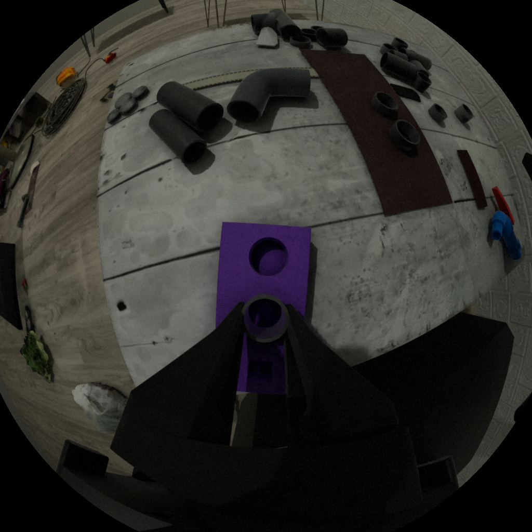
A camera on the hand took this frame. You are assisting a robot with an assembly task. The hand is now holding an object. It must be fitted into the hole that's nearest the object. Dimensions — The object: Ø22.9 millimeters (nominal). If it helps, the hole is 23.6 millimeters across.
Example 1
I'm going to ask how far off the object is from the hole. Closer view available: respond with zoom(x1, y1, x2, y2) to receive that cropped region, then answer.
zoom(190, 270, 290, 370)
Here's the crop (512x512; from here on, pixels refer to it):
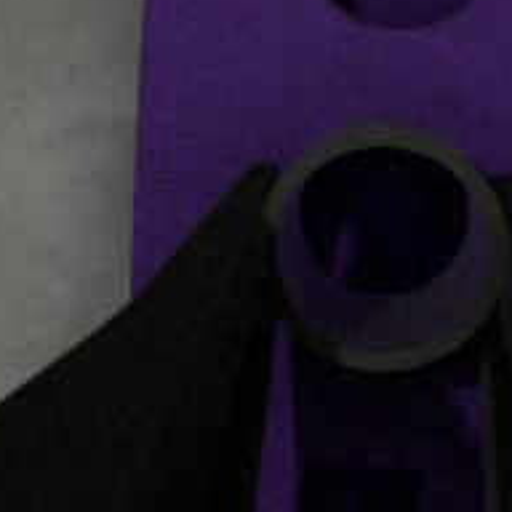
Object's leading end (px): (383, 213)
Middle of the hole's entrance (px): (379, 248)
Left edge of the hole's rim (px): (279, 246)
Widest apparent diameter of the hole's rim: 201 px
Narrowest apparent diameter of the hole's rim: 191 px
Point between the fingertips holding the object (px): (384, 211)
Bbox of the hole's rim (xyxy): [279, 149, 480, 342]
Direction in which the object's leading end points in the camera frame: [0.00, 0.08, 1.00]
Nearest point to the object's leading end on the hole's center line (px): (378, 255)
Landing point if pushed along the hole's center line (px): (384, 207)
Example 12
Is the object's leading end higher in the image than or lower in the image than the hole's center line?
Higher
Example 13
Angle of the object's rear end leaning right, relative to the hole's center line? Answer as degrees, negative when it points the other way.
1
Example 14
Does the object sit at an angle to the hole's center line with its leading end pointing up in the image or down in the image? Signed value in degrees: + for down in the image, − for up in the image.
4
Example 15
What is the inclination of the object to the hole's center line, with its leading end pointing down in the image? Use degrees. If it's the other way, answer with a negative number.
4
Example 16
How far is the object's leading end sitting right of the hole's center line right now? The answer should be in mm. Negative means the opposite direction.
1
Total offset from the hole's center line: 5 mm
